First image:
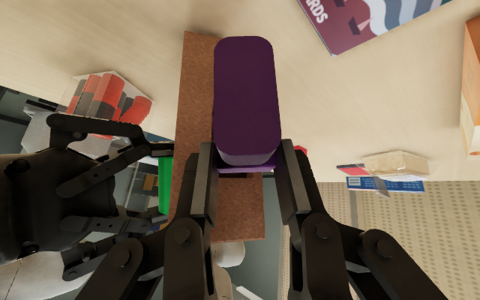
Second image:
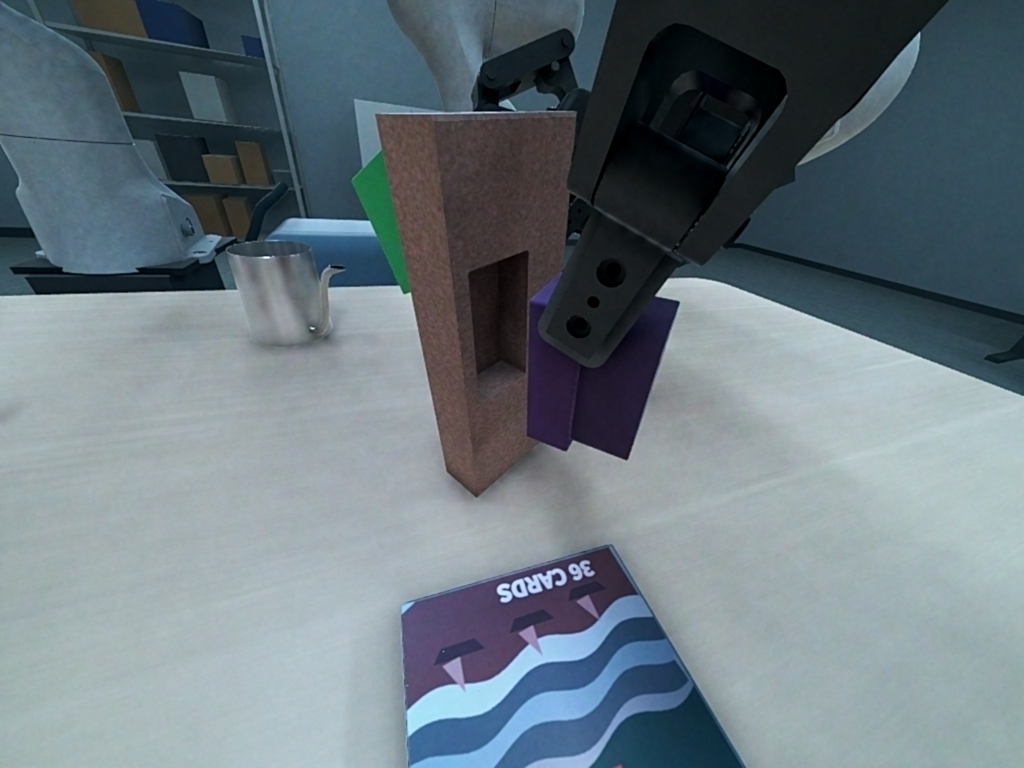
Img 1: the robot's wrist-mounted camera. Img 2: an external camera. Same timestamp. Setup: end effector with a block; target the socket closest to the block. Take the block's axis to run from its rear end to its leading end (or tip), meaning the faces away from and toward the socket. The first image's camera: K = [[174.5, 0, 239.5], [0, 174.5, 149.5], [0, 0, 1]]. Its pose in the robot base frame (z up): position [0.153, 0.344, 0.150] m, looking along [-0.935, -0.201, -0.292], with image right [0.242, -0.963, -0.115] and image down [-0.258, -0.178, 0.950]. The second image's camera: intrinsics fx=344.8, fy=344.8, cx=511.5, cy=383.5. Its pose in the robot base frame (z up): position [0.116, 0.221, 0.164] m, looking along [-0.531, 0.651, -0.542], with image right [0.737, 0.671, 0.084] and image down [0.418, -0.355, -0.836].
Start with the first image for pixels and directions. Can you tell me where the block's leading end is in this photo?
(243, 125)

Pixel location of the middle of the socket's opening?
(232, 138)

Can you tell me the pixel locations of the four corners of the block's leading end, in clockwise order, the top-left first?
(219, 86), (264, 84), (271, 171), (219, 173)

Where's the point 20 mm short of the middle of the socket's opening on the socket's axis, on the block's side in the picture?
(238, 128)

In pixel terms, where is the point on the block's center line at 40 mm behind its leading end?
(245, 89)

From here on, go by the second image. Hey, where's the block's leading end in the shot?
(545, 357)

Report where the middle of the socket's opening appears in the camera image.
(502, 332)

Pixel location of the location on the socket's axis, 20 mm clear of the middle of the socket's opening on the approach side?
(538, 349)

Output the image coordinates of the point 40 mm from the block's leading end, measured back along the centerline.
(650, 387)

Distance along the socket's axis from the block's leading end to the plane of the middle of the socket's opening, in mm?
25.6 mm

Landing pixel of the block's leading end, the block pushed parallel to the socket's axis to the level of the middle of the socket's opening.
(498, 334)

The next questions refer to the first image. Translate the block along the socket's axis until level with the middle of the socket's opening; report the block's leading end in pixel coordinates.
(235, 138)

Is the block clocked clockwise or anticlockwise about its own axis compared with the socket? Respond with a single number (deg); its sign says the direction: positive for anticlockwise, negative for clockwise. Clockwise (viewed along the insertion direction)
+1.0

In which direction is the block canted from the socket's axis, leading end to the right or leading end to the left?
right

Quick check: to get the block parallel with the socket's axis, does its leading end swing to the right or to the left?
left

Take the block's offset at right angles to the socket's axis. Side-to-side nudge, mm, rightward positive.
-2.3 mm

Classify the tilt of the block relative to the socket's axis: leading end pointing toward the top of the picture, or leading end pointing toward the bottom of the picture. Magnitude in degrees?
0.0 degrees

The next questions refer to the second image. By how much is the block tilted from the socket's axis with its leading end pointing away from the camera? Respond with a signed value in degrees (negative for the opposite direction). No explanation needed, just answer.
-11.0

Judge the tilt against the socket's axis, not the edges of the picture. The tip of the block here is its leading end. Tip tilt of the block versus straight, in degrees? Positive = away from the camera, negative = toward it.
-11.0°

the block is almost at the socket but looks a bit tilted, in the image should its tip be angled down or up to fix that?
its tip should be angled up.

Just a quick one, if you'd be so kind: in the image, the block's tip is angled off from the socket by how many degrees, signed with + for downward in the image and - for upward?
+8.7°

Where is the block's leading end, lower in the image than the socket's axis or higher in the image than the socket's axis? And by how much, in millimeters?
lower, 1.4 mm

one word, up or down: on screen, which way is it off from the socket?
down
